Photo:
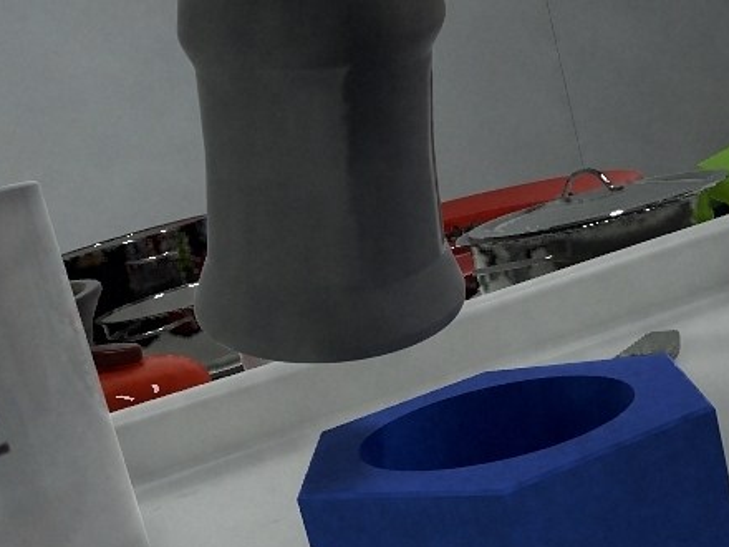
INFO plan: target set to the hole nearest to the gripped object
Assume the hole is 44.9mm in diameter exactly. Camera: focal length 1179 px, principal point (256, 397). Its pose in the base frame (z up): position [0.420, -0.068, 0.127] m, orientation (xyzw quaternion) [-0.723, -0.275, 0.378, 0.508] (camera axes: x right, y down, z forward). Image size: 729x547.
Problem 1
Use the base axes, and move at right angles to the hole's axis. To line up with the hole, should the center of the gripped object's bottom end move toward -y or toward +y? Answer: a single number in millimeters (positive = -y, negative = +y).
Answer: -13
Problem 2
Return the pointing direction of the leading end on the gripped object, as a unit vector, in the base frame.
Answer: [-0.35, 0.04, -0.94]
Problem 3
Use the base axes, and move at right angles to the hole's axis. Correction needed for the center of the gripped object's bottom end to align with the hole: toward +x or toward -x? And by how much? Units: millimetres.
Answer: 17 mm +x
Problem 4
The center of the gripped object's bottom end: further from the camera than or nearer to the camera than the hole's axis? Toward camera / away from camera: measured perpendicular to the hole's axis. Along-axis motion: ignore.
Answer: Further
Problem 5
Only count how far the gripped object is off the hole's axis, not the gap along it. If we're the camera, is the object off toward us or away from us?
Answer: away from us
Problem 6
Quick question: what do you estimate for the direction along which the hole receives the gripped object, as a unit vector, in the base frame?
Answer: [0.00, 0.00, -1.00]
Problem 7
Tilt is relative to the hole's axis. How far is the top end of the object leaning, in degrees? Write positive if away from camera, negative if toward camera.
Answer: -17.3°
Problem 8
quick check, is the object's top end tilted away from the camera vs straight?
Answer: no
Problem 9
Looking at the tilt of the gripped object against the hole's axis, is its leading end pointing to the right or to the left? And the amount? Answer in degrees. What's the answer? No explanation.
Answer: 10.9° left
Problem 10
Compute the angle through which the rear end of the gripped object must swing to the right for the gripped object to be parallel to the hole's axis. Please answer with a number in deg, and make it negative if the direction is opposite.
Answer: -10.9
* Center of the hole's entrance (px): (492, 419)
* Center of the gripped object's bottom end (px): (328, 302)
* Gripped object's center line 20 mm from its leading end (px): (321, 186)
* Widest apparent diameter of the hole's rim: 281 px
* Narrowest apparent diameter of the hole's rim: 74 px
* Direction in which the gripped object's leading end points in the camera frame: [0.09, 0.86, 0.49]
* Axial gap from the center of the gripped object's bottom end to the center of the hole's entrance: 25 mm
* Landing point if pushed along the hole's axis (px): (366, 443)
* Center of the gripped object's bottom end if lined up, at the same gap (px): (456, 272)
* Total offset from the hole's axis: 21 mm
